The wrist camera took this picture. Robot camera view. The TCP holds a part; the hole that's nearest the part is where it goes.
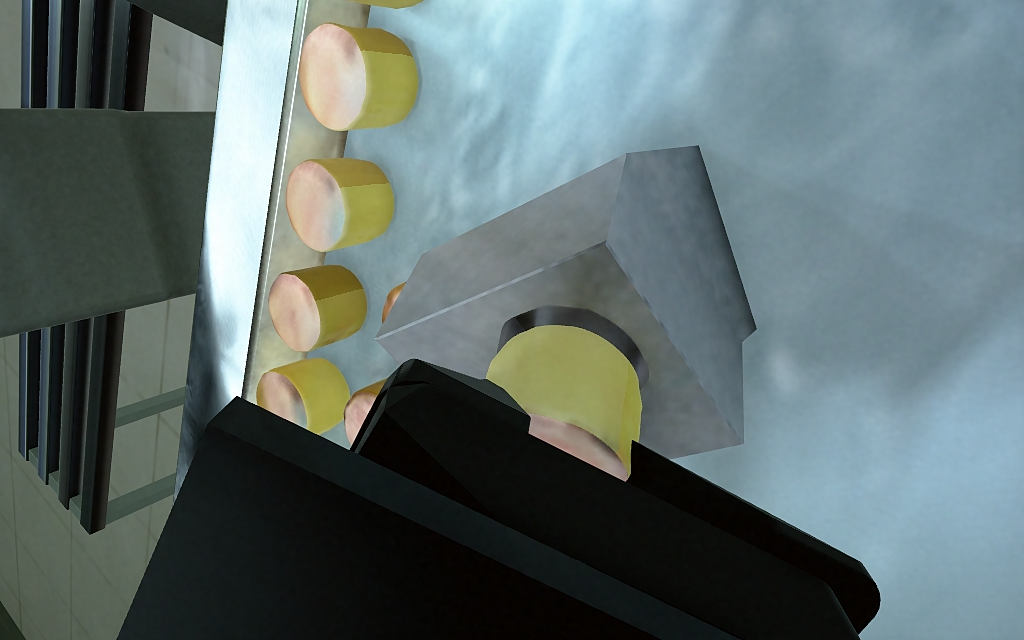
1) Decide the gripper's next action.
It's lined up and straight, so slide it straight in.

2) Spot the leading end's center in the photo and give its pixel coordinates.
(568, 369)

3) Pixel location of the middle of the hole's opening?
(570, 362)

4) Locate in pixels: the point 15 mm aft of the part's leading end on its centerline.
(557, 413)

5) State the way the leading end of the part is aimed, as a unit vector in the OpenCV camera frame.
[0.24, -0.65, 0.73]

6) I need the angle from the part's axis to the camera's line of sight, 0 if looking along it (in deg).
46.1

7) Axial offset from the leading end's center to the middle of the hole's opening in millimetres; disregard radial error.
2.3 mm

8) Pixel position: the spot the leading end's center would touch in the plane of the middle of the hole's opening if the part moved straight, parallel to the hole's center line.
(570, 363)

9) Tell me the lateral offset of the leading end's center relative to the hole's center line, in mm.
0.4
